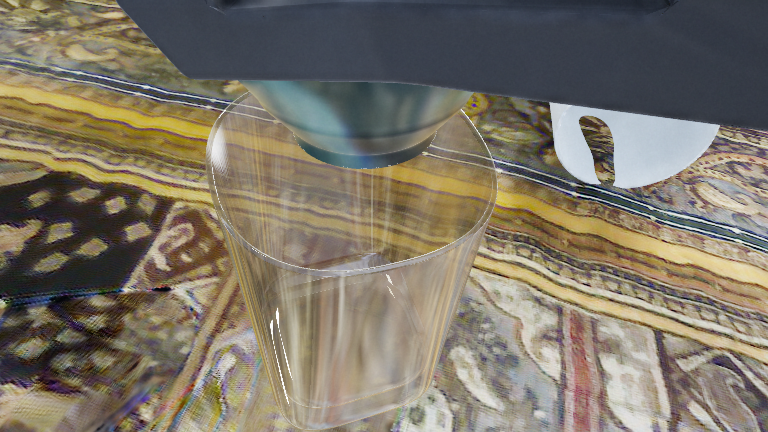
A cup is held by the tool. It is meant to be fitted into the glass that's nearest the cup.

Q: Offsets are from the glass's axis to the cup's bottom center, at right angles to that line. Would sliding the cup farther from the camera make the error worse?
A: Yes
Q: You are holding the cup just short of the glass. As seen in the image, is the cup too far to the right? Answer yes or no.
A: Yes
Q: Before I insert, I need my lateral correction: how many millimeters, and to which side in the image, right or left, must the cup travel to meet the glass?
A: 2.7 mm, left
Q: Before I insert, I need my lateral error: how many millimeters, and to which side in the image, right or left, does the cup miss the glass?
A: 2.7 mm, right
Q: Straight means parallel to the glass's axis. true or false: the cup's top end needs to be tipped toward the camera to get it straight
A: true
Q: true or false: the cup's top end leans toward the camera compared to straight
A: false
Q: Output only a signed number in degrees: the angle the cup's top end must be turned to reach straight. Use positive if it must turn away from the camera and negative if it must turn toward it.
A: -7
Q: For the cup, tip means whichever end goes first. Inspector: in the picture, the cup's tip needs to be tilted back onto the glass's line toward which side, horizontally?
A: Left
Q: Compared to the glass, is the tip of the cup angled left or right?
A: Right.
